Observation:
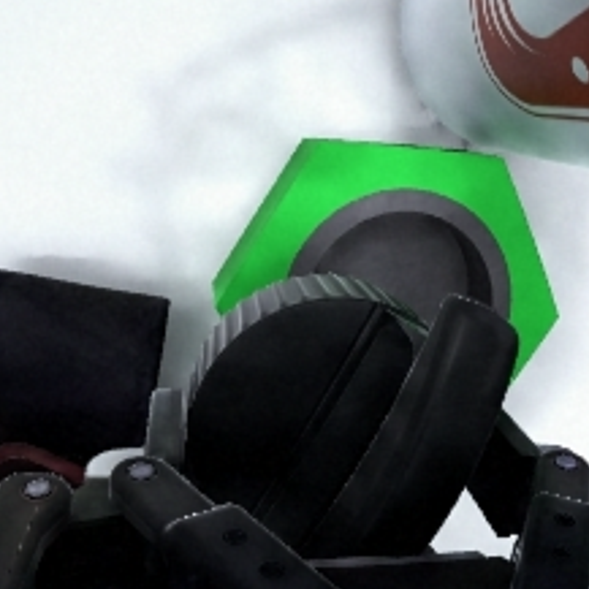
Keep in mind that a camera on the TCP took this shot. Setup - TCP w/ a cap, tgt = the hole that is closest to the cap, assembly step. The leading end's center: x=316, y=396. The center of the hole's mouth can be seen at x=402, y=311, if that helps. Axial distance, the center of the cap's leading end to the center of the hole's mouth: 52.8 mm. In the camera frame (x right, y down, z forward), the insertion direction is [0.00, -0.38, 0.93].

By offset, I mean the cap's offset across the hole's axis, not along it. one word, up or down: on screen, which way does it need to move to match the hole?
up
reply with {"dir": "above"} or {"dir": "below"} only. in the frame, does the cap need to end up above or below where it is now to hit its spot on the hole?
{"dir": "above"}
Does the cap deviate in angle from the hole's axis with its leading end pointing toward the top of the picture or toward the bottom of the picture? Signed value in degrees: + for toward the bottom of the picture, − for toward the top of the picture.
-1
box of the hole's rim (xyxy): [304, 212, 492, 402]
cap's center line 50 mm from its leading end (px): x=357, y=501
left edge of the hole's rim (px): x=303, y=309
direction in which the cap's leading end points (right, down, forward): [0.00, -0.39, 0.92]
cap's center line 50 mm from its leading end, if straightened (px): x=357, y=498
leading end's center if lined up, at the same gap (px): x=456, y=368
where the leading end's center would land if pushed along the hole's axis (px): x=289, y=332
